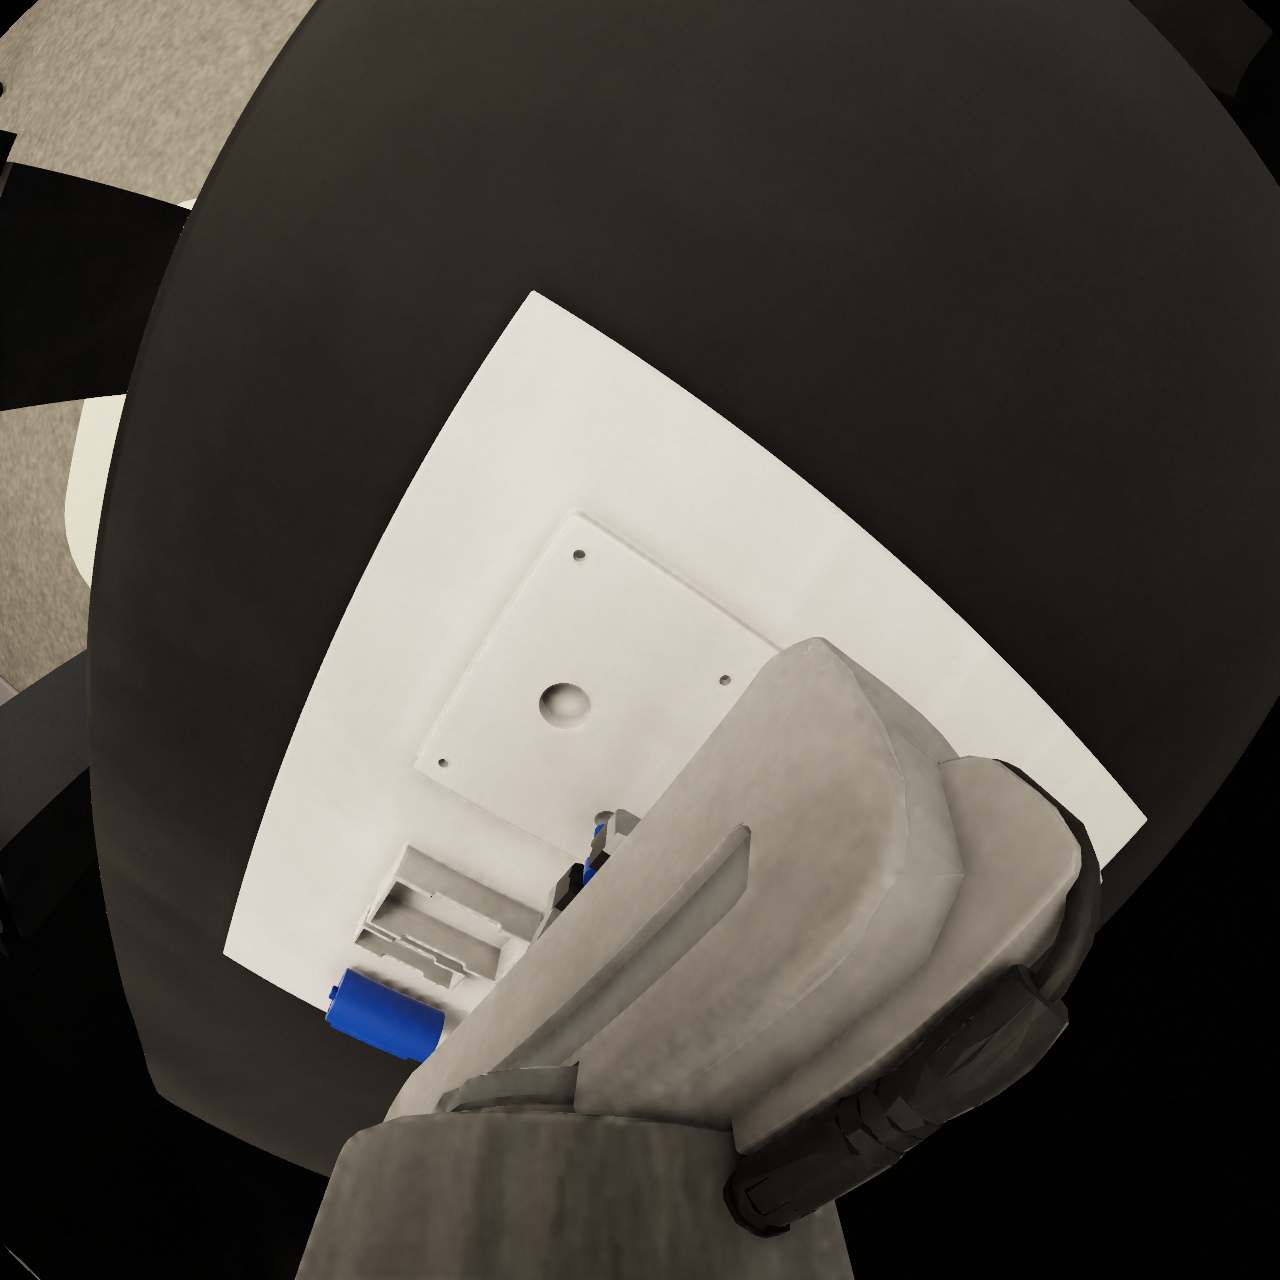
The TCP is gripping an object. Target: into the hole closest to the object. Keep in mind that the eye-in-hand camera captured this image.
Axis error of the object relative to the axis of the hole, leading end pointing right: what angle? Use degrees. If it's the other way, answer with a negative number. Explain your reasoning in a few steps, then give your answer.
Leading end at [605, 832]
10 mm back along its center line: [604, 848]
If it were straight, that would be at [604, 851]
The difference has a component of 0.2 px left
At about 2.95 px/mm, that's 0.2 / 2.95 = 0.1 mm
Its back end leans asin(0.1 / 10) = 1° that way, so its leading end points right
Answer: +1

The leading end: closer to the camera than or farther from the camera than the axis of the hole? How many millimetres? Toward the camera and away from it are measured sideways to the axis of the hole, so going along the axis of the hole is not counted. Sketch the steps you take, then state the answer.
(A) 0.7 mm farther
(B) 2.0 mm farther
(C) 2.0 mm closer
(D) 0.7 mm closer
Leading end at [605, 832], hole at [606, 820]
Gap along the axis ≈ 9.3 mm
Pushed straight in, it lands at [606, 816]
Its miss has a component of 4.2 px closer to the camera
Scale that way ≈ 2.09 px/mm
Offset = 4.2 / 2.09 = 2.0 mm
Answer: C

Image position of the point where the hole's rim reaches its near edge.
[607, 811]

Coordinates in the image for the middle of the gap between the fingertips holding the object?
[604, 857]

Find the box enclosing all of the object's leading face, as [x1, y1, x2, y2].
[594, 823, 617, 842]
